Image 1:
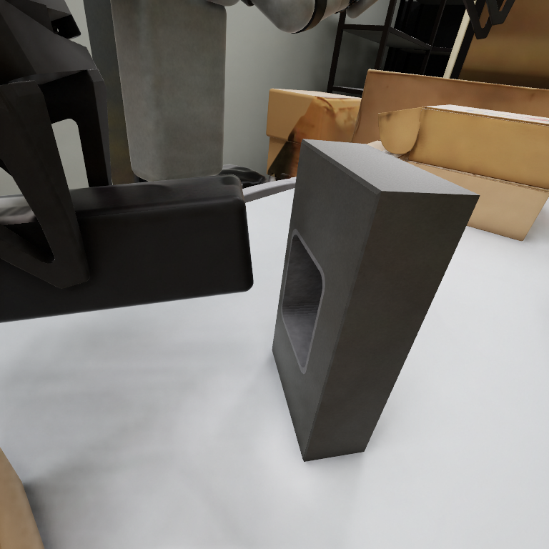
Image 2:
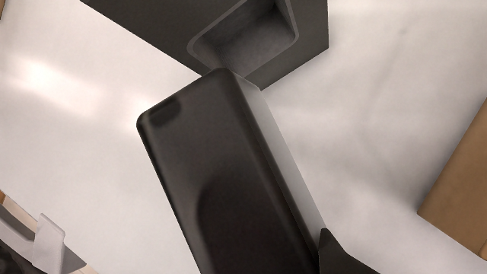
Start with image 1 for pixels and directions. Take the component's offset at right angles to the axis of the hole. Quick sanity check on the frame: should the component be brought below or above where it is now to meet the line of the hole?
Below
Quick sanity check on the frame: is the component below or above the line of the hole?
Above
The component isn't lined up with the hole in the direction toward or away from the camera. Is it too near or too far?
Too far
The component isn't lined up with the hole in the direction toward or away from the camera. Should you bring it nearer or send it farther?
Nearer
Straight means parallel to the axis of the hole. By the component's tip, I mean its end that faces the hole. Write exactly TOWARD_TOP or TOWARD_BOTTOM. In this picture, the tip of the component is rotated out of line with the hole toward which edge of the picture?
TOWARD_TOP
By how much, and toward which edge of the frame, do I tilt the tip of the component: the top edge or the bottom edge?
6° toward the bottom edge
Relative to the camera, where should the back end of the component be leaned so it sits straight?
Toward the camera
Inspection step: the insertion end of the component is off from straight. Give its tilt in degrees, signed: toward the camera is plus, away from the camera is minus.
8°
